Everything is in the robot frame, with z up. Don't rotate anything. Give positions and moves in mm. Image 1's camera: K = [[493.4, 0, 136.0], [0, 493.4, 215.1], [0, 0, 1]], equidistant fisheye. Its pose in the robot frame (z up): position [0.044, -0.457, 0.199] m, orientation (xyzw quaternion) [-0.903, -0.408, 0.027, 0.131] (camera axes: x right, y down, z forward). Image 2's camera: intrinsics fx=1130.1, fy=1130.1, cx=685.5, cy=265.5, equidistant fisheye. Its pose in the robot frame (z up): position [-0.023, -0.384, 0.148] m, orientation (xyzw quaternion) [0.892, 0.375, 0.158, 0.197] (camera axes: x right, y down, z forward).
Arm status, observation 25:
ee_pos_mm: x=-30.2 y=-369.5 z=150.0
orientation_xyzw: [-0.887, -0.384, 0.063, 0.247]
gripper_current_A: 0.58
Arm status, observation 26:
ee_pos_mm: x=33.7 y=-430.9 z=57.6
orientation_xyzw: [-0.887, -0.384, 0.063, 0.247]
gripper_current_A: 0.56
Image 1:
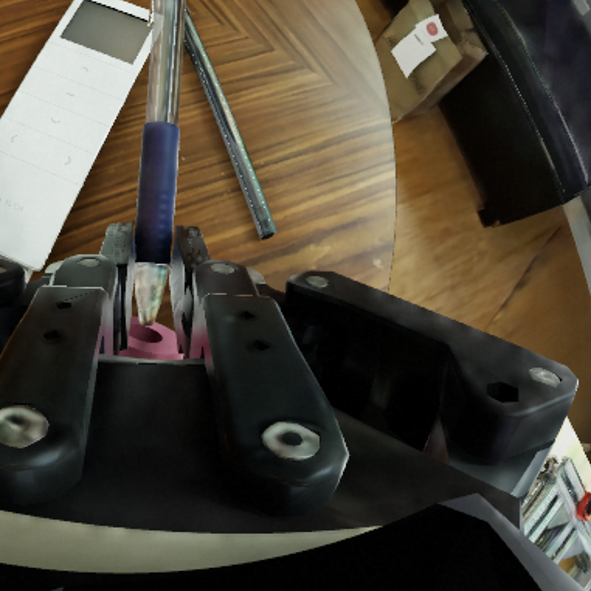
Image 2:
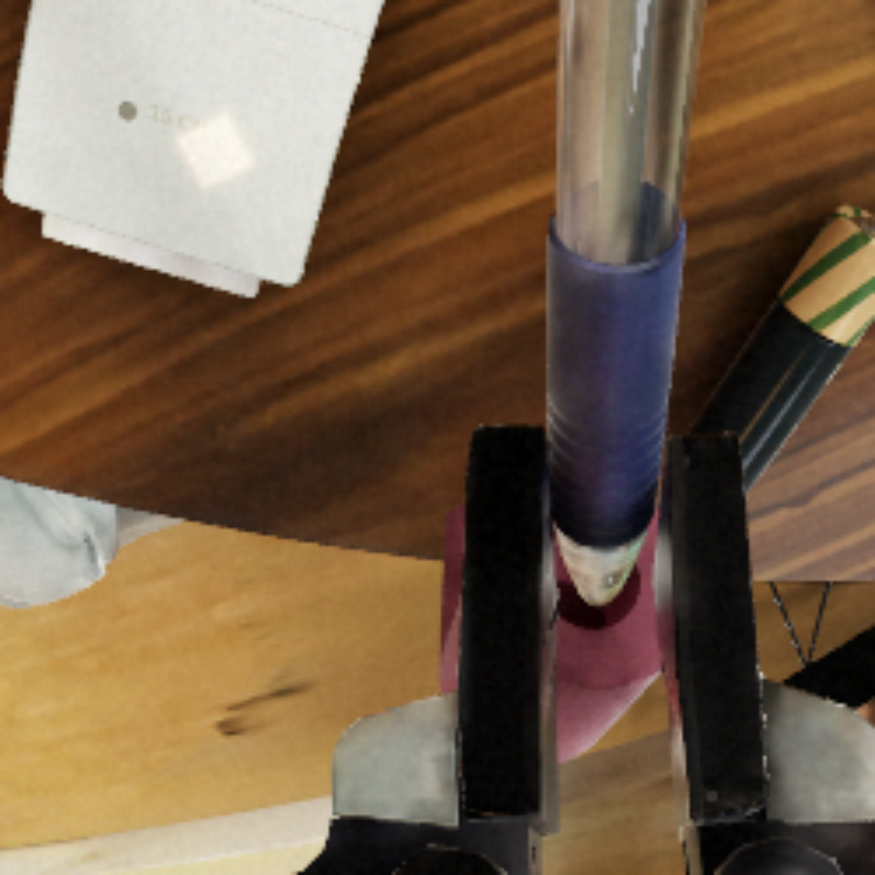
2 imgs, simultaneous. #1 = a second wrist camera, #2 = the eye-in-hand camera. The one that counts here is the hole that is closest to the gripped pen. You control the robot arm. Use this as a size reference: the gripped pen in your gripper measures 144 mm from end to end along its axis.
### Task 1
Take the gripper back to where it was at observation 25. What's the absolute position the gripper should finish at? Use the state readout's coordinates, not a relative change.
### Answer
x=-30.2 y=-369.5 z=150.0

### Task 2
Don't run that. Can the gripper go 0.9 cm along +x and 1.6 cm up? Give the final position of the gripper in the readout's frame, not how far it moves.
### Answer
x=42.7 y=-430.9 z=73.6
